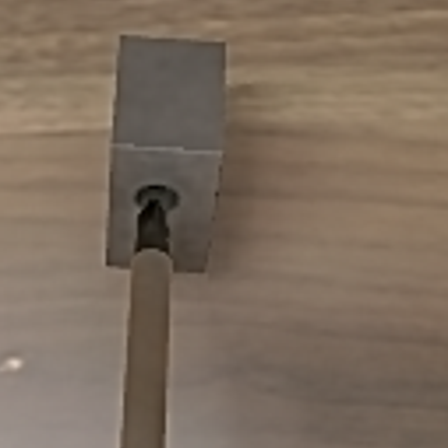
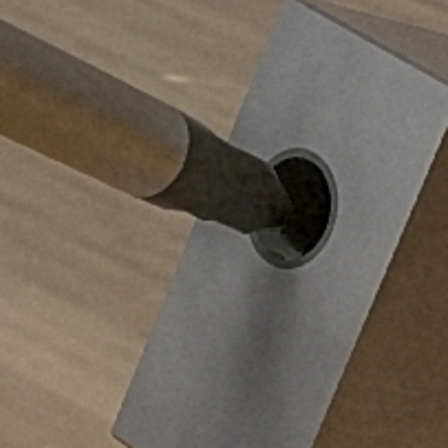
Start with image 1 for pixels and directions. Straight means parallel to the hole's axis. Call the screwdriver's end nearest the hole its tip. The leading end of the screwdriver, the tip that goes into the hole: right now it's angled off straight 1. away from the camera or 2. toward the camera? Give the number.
1
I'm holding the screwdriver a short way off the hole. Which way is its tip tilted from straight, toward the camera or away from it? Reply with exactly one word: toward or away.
away
